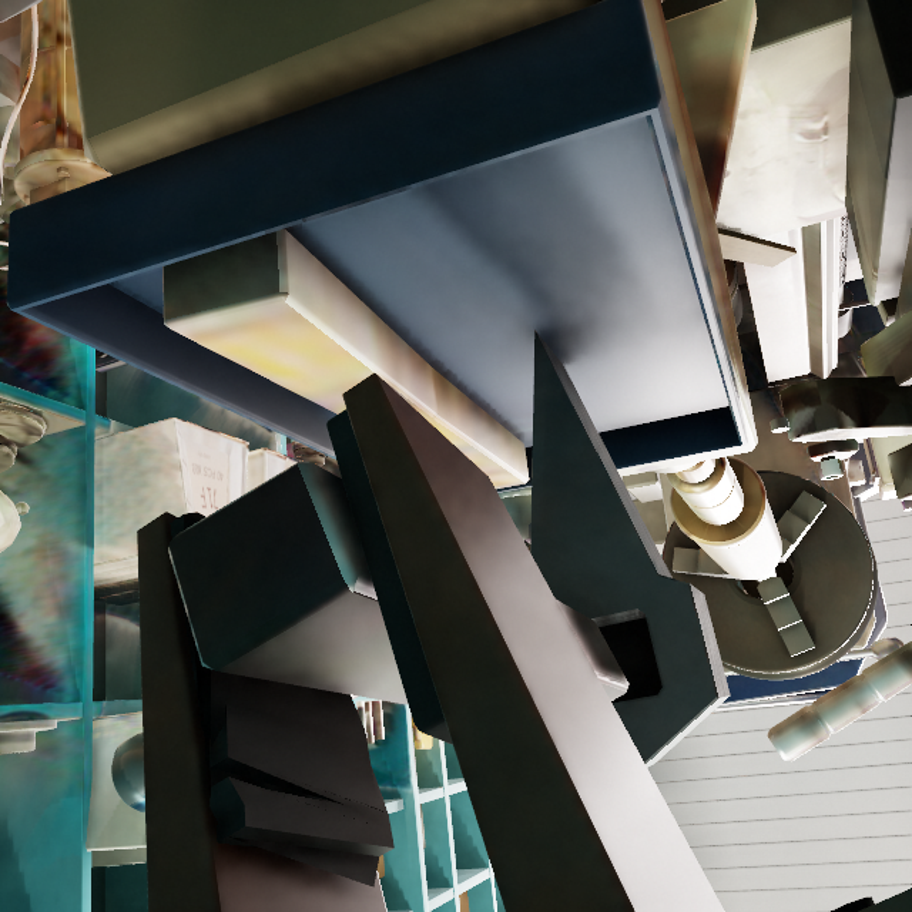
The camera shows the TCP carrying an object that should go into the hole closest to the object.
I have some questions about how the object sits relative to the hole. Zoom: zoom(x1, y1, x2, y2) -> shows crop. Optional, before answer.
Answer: zoom(450, 520, 750, 820)
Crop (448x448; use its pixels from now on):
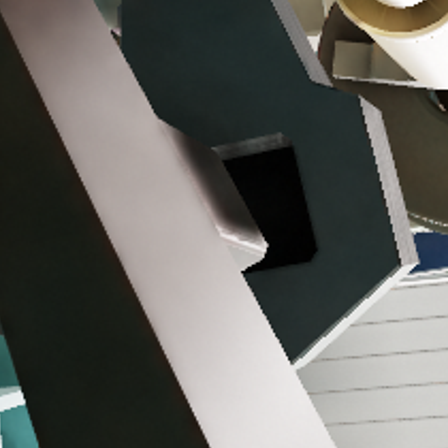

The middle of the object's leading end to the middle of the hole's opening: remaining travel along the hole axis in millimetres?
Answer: Hard to tell from nearly end-on: roughly 0 to 11 mm. A side view would help.

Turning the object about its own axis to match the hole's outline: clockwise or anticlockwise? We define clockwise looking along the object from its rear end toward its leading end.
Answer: clockwise

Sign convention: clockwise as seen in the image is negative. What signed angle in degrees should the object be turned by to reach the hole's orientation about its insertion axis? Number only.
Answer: -18
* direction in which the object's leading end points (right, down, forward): [0.42, 0.32, 0.85]
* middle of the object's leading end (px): (187, 232)
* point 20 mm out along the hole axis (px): (199, 205)
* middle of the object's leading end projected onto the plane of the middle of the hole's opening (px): (201, 232)
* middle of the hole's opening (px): (235, 208)

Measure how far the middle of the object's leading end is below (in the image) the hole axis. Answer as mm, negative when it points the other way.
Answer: 3.0

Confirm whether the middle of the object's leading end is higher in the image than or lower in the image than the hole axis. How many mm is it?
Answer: lower, 3.0 mm
